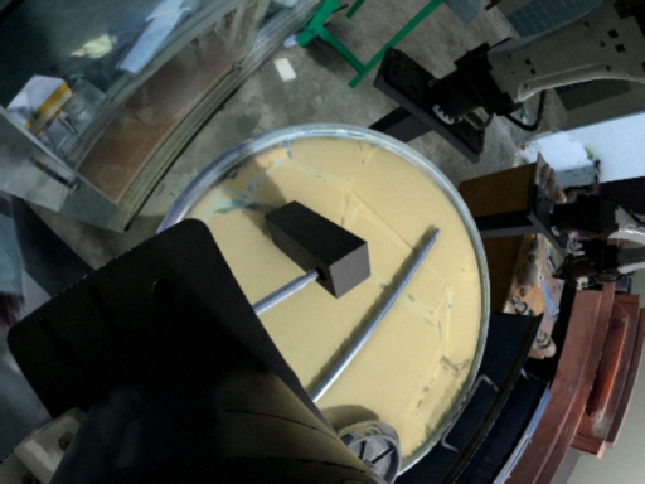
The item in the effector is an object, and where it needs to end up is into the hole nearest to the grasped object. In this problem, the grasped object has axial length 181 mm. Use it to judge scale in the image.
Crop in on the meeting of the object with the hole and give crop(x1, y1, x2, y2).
crop(260, 210, 390, 340)
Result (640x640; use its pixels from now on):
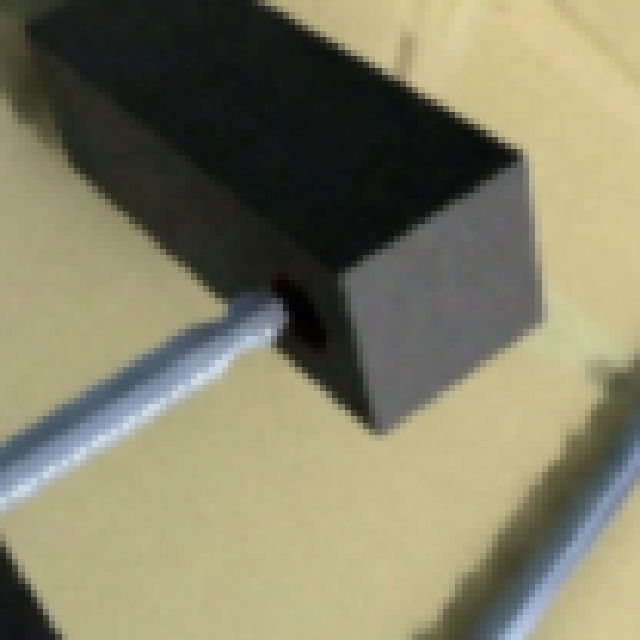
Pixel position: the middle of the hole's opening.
(299, 313)
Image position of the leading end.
(275, 306)
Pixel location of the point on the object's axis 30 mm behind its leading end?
(73, 434)
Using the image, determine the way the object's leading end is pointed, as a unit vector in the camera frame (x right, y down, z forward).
[0.79, -0.47, 0.39]
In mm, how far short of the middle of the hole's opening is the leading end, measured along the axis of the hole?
3.1 mm
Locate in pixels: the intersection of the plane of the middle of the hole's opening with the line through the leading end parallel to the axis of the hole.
(295, 293)
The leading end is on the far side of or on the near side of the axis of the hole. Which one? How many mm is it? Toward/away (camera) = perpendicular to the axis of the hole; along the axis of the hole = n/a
Can't tell exactly from this view: somewhere between 6.0 mm to the near side and 5.0 mm to the far side. A closer look or another angle would help.
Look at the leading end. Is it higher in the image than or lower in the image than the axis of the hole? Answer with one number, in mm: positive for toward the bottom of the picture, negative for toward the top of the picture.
-2.3
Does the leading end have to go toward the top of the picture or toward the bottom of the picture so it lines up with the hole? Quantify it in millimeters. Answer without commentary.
Down, 2.3 mm
